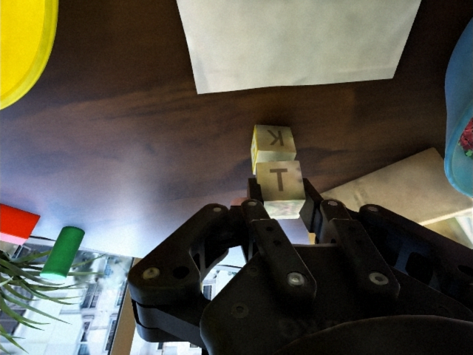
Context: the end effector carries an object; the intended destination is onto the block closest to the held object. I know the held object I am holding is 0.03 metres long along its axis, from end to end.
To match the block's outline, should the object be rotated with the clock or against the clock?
with
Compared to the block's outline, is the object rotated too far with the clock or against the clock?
against
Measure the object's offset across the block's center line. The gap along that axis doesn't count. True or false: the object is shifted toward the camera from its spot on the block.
True
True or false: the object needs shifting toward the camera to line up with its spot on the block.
False
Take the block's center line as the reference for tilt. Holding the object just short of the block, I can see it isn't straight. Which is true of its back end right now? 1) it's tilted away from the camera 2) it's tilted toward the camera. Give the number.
1
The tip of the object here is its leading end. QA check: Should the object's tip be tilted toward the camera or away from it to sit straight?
The tip should be tilted 5° away from the camera.
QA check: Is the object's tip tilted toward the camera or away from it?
The tip is tilted 5° toward the camera.
